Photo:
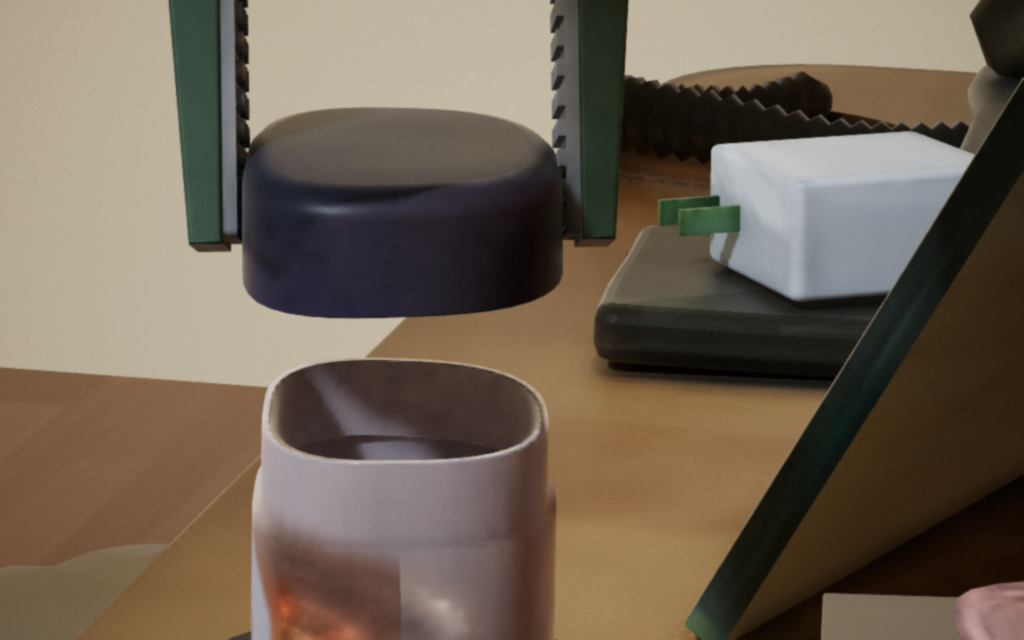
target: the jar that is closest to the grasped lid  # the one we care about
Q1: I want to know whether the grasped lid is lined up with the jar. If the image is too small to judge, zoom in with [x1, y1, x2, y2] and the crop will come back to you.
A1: [110, 50, 700, 640]
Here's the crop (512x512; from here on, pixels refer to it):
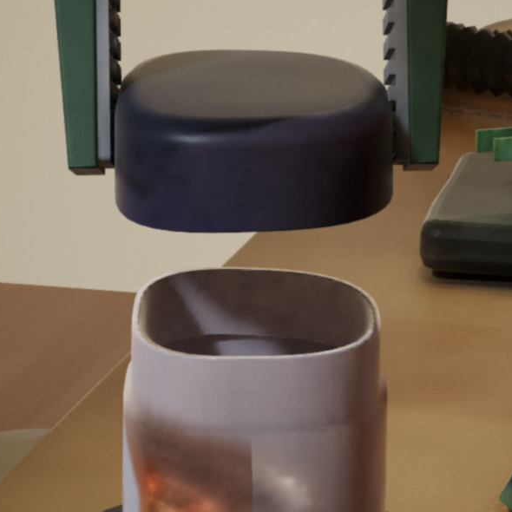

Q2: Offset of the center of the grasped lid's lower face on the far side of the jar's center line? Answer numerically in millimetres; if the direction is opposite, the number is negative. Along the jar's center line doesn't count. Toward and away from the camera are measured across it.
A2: 4

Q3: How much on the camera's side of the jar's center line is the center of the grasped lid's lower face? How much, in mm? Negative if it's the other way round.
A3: -4

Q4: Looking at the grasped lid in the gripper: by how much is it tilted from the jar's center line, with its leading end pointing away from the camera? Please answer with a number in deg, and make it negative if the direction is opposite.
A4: 0

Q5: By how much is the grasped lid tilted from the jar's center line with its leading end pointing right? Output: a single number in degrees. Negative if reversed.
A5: 0
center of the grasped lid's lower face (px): [254, 186]
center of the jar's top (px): [256, 309]
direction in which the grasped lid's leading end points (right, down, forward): [-0.01, 0.97, 0.26]
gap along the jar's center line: 20 mm
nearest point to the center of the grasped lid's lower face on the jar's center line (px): [257, 192]
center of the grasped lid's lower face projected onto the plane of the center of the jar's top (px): [253, 302]
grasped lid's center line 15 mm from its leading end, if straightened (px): [255, 97]
